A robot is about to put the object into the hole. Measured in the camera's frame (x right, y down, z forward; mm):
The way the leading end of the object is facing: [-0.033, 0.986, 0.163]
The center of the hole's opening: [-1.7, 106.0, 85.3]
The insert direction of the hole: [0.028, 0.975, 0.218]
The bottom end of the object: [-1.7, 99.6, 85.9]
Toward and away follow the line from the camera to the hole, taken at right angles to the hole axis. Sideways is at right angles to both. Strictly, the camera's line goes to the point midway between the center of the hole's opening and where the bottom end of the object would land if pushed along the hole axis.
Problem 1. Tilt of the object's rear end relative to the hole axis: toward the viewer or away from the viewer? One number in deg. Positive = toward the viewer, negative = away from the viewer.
-3
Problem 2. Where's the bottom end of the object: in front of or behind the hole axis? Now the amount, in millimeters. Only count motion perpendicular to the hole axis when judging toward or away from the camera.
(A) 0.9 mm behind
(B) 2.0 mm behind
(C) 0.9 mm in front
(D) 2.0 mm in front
B
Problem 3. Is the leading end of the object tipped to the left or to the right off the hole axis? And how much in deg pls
left, 4 degrees
